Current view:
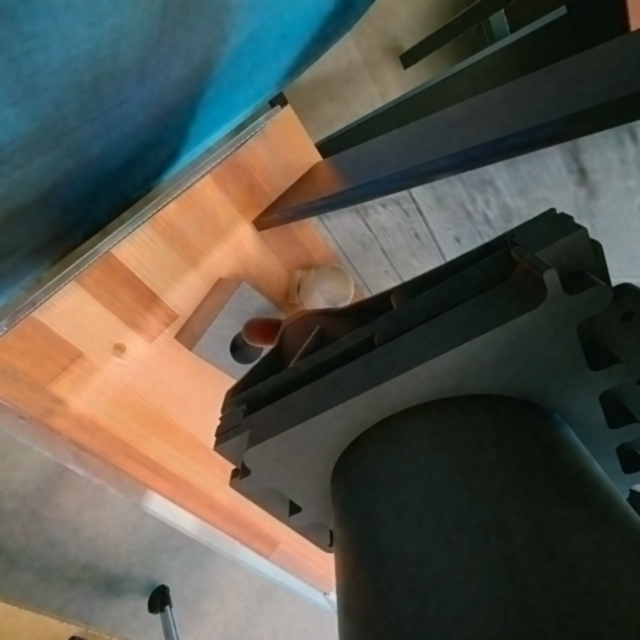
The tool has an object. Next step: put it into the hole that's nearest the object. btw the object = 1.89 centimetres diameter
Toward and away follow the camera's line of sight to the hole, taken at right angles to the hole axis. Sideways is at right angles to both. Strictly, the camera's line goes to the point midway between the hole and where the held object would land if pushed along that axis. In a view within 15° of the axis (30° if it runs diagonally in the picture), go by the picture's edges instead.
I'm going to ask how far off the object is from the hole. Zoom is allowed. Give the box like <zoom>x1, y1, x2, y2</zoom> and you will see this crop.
<zoom>190, 260, 310, 380</zoom>
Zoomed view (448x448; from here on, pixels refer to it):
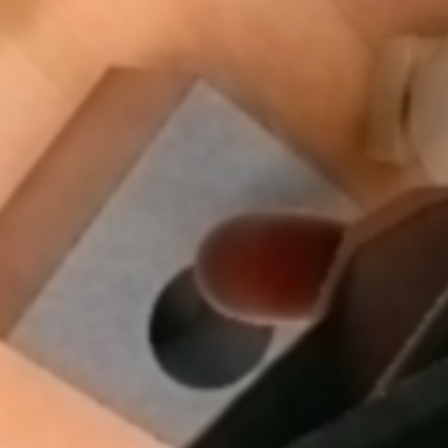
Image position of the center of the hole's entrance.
(213, 325)
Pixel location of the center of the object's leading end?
(238, 266)
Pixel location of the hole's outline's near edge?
(155, 300)
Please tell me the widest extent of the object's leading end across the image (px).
100 px
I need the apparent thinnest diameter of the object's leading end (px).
90 px
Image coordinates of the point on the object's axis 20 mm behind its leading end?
(294, 267)
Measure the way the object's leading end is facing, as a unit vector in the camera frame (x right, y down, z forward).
[-0.60, 0.01, 0.80]
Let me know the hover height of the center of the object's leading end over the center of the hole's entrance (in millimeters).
15 mm
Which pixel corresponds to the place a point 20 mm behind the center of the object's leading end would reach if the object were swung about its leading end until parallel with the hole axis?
(286, 284)
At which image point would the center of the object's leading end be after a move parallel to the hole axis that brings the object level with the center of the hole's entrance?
(206, 253)
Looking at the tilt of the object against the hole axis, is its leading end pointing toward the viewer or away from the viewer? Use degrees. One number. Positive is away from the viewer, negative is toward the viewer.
0
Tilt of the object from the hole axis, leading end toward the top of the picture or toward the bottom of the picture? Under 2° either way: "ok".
down
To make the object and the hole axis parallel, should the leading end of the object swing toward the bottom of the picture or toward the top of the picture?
up
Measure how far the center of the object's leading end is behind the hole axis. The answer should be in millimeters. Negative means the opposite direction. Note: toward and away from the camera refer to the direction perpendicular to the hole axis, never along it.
-7
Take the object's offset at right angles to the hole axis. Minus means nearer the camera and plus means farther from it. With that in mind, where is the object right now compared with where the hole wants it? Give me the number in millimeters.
-7 mm
